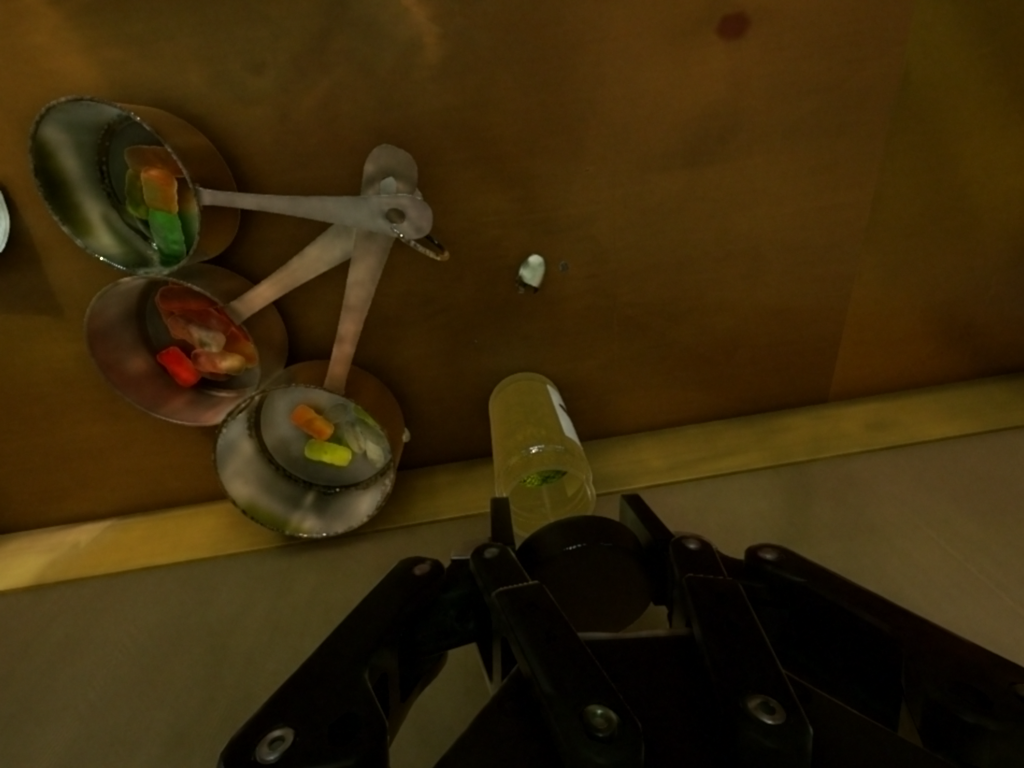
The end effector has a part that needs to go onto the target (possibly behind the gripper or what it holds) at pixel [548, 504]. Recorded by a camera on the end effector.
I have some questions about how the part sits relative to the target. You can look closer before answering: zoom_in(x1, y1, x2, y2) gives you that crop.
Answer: zoom_in(410, 380, 720, 690)
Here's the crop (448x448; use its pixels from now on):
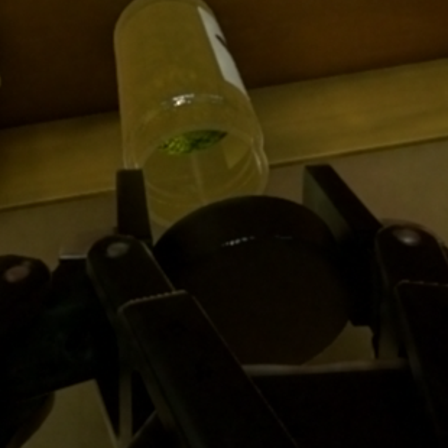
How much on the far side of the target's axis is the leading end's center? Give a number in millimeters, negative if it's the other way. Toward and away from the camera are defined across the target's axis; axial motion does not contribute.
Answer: -2.9
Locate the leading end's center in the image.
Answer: (240,269)
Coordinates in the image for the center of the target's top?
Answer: (200,179)
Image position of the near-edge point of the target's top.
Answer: (186,125)
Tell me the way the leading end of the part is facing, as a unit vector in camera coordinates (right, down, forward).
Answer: [-0.09, -0.43, 0.90]
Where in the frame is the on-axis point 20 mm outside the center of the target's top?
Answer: (213,234)
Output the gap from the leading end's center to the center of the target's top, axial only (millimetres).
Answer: 34.3 mm
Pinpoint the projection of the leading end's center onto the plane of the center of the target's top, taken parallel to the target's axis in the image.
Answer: (213,168)
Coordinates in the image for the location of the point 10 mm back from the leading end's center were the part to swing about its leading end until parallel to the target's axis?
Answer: (251,307)
